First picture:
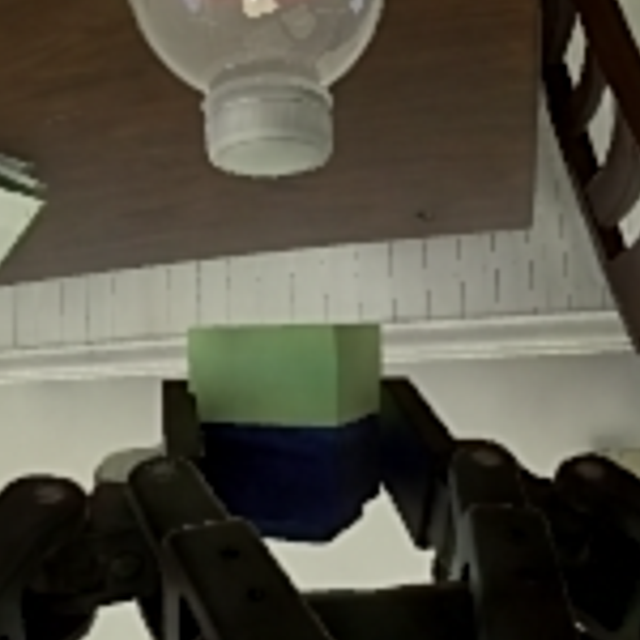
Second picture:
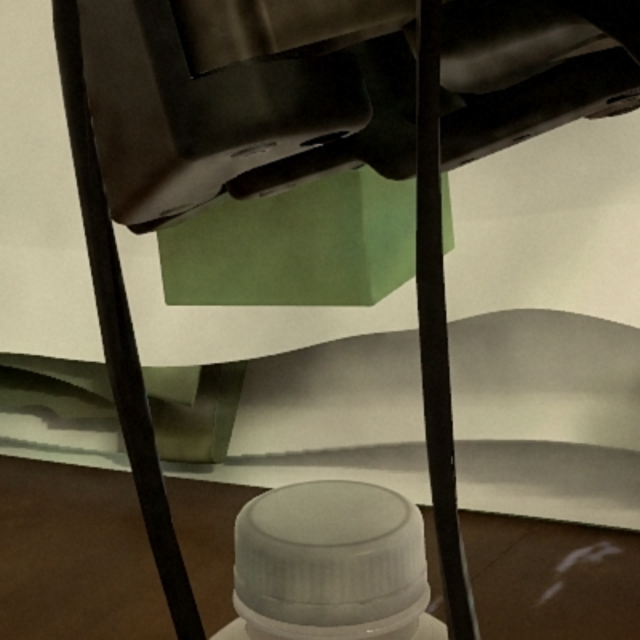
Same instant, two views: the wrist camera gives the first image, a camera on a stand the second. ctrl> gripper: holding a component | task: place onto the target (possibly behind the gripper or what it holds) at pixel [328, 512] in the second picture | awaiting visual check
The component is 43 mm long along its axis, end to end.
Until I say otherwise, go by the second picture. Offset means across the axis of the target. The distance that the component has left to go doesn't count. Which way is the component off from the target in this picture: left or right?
left
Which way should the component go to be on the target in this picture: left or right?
right
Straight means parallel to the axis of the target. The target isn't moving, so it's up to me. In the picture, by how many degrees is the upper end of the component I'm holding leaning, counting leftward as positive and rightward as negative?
4°
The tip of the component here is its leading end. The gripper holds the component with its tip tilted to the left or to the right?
The tip is tilted to the right.
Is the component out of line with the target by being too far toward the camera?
Yes
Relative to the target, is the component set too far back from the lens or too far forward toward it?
Too far forward toward the lens, 1.7 mm.
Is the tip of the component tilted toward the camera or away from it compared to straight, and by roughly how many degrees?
Toward the camera, 6°
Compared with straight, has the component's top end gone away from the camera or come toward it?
Away
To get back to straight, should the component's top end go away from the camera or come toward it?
Toward
